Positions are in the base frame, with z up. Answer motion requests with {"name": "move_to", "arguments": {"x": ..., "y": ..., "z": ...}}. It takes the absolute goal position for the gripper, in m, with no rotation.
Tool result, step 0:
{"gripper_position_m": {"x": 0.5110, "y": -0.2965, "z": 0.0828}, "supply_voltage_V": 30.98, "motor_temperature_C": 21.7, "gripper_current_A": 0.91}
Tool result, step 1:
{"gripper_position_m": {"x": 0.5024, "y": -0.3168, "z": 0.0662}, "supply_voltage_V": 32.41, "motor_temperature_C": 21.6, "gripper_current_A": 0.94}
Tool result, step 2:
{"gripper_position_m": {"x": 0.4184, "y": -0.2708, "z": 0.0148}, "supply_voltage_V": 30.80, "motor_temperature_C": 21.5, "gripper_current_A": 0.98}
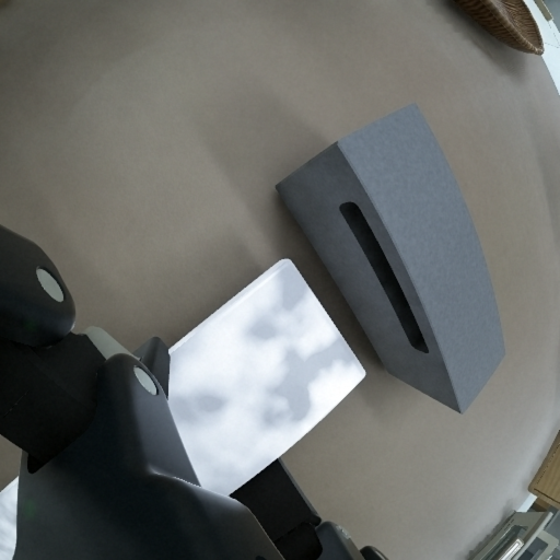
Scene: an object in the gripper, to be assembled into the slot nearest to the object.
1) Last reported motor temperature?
21.5 C

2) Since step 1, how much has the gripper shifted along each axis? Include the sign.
{"x": -0.0840, "y": 0.0460, "z": -0.0514}

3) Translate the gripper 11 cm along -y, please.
{"name": "move_to", "arguments": {"x": 0.4184, "y": -0.3808, "z": 0.0148}}
